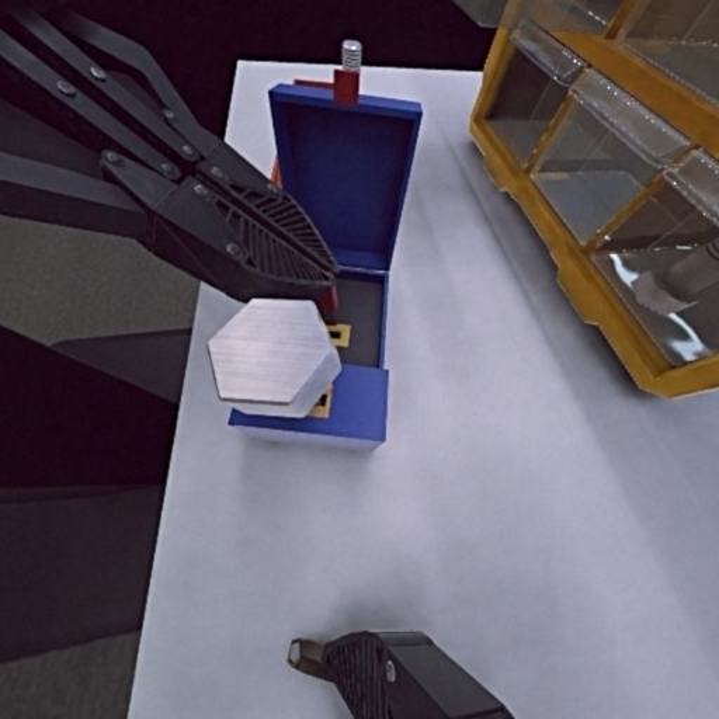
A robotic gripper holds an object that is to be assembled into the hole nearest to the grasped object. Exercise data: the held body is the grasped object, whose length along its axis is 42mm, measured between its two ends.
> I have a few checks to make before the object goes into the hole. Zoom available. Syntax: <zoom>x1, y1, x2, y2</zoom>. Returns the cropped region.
<zoom>240, 240, 390, 390</zoom>
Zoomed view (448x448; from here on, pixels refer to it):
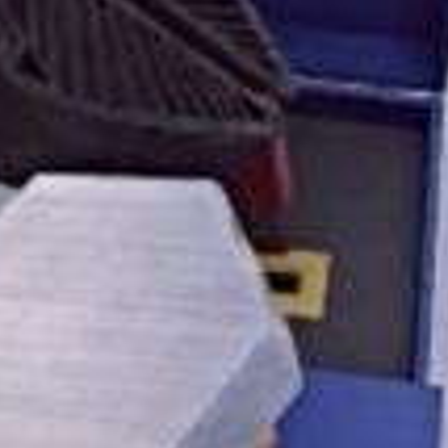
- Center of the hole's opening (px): (272, 278)
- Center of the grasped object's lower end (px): (263, 247)
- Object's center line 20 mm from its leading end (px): (249, 187)
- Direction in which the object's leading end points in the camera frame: [0.04, 0.48, 0.87]
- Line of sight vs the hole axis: 31°
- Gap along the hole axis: 12.4 mm
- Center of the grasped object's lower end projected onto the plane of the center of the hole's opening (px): (266, 276)
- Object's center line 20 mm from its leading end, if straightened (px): (259, 192)
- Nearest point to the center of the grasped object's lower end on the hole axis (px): (270, 250)
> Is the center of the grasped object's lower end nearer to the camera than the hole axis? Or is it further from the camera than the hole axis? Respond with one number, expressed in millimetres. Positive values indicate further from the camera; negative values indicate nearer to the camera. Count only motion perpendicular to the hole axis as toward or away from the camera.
+0.9
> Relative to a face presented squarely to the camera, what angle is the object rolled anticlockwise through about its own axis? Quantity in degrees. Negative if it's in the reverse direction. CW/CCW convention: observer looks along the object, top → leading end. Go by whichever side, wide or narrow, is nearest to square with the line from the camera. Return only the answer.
-24
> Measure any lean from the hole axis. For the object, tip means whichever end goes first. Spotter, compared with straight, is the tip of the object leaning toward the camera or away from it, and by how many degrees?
Toward the camera, 4°
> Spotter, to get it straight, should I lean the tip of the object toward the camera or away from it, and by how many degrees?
Away from the camera, 4°
